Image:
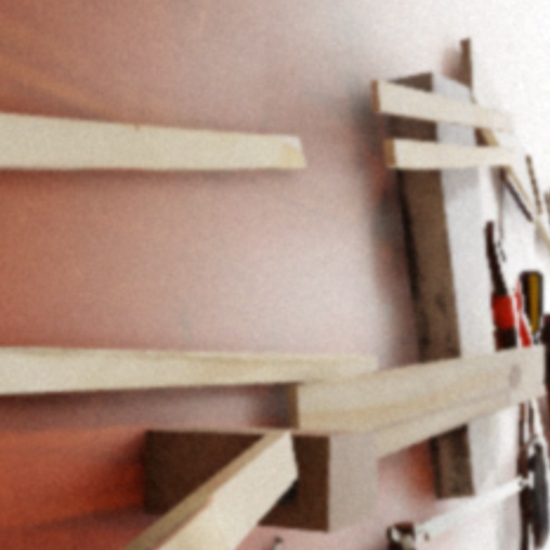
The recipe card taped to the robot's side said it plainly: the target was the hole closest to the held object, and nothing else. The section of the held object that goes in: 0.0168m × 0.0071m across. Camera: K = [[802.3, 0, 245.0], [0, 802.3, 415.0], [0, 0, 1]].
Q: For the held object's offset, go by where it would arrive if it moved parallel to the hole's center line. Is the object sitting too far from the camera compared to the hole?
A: No

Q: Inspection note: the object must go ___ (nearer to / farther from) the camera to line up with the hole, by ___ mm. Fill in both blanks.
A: Farther from, 9 mm

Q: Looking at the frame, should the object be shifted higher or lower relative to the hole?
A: Lower

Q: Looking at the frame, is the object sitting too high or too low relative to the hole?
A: Too high

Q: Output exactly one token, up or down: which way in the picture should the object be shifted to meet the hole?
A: down

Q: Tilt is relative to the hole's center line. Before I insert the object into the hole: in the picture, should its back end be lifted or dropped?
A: Lifted

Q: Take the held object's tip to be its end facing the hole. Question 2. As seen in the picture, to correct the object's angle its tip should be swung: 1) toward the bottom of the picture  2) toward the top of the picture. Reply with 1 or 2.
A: 1

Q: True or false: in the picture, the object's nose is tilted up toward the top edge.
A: True

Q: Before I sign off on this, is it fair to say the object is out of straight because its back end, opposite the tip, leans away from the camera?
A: No

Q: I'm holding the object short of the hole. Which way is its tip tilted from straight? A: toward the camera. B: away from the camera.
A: B

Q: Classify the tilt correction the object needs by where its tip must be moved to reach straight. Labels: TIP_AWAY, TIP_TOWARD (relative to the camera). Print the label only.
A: TIP_TOWARD
